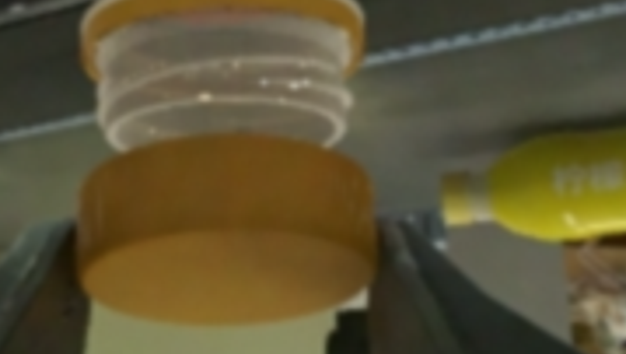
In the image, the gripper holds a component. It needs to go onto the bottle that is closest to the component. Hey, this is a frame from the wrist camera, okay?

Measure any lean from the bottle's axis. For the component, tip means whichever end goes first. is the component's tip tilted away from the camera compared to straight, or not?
yes
